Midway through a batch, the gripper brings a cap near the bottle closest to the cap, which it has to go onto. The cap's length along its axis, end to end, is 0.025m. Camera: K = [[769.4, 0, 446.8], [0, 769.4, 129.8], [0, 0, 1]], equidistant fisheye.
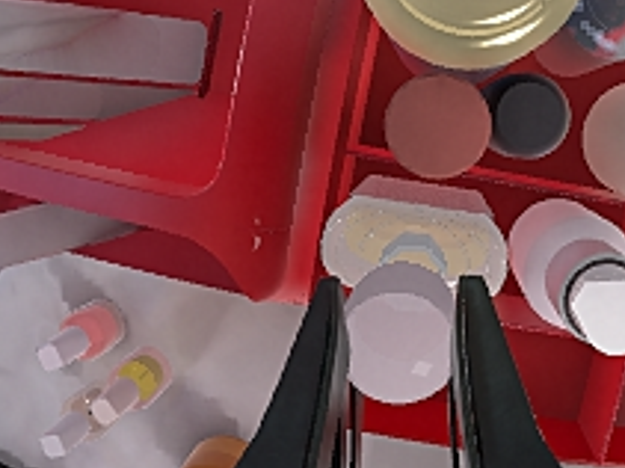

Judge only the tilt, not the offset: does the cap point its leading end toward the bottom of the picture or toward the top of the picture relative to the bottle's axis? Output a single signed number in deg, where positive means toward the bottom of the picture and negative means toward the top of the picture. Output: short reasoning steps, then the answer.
Leading end at [402, 315]
20 mm back along its center line: [397, 343]
If it were straight, that would be at [397, 346]
The difference has a component of 2.5 px toward the top of the picture
At about 5.74 px/mm, that's 2.5 / 5.74 = 0.4 mm
Its back end leans asin(0.4 / 20) = 1° that way, so its leading end points toward the bottom of the picture
So: 1

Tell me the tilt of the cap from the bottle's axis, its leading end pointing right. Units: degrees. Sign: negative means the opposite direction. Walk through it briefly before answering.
Leading end at [402, 315]
20 mm back along its center line: [397, 343]
If it were straight, that would be at [397, 346]
The difference has a component of 0.5 px right
At about 6.07 px/mm, that's 0.5 / 6.07 = 0.1 mm
Its back end leans asin(0.1 / 20) = 0° that way
So: 0
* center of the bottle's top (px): [411, 279]
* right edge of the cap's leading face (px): [457, 315]
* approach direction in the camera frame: [-0.02, -0.02, 1.00]

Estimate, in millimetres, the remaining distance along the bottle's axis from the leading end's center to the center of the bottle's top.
Hard to tell when looking along the axis: probably 19 to 38 mm. A side view would help.
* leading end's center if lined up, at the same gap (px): [406, 313]
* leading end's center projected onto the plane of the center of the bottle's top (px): [407, 280]
